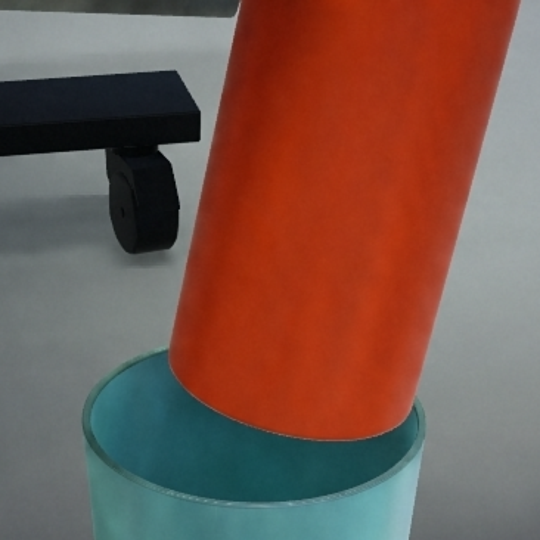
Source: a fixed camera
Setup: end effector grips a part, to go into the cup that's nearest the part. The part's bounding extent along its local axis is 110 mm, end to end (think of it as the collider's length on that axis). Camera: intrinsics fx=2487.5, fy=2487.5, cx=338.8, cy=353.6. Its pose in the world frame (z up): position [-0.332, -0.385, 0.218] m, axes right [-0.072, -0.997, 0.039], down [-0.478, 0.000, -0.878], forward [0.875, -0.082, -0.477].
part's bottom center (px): [289, 382]
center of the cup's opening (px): [254, 415]
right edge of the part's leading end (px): [410, 405]
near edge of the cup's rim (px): [251, 502]
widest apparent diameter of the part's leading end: 250 px
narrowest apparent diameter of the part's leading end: 107 px
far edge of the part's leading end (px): [289, 329]
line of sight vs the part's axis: 65 deg
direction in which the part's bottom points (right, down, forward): [-0.22, 0.88, 0.42]
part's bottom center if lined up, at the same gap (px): [255, 380]
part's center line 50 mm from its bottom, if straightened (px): [300, 38]
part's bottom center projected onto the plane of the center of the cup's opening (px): [288, 416]
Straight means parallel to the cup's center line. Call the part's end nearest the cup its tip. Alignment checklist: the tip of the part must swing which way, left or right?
right
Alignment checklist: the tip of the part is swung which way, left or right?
left
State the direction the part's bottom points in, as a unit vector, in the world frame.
[-0.04, 0.18, -0.98]
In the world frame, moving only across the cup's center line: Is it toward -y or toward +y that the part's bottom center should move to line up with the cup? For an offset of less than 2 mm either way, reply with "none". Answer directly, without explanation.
+y
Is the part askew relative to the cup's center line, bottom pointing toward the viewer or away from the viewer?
toward
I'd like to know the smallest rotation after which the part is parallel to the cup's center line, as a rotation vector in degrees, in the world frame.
[-11, -2, 0]
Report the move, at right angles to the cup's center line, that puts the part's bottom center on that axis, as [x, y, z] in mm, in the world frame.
[0.4, 4.6, 0.0]
